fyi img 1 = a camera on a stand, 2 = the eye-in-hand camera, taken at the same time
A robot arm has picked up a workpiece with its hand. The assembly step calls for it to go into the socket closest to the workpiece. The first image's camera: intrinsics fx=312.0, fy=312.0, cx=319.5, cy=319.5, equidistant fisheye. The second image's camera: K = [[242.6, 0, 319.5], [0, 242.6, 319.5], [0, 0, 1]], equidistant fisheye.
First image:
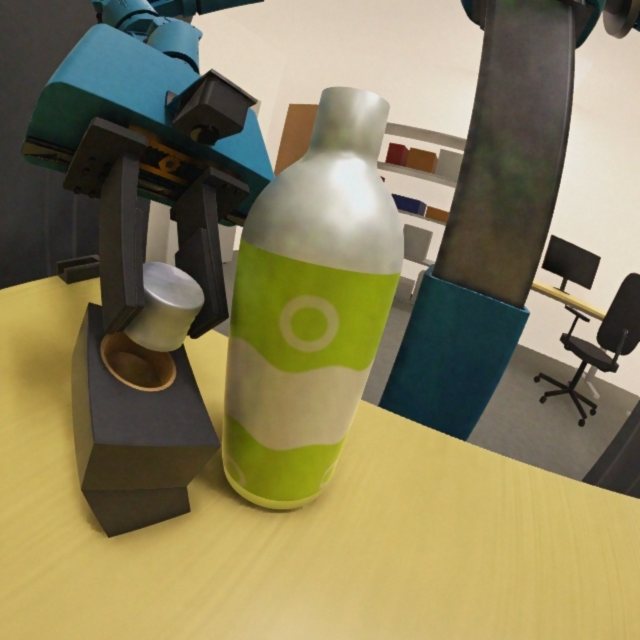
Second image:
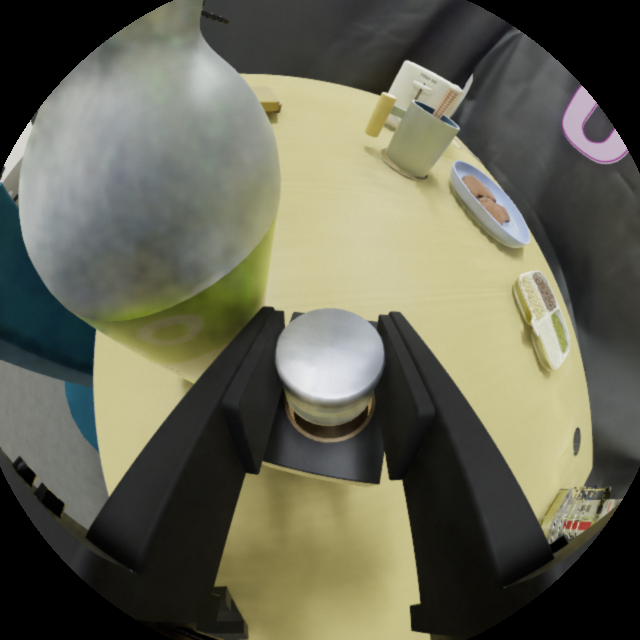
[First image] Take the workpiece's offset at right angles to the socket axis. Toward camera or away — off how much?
1 mm away from the camera.
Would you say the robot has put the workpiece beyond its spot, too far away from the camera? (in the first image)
Yes
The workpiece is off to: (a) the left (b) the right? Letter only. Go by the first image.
a
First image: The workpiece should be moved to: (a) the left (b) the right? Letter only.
b
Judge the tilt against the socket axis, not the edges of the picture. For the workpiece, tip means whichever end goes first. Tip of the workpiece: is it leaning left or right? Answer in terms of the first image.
Right.
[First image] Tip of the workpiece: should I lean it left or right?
Left.
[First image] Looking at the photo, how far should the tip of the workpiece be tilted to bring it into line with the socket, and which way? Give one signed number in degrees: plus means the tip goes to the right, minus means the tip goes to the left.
-3°
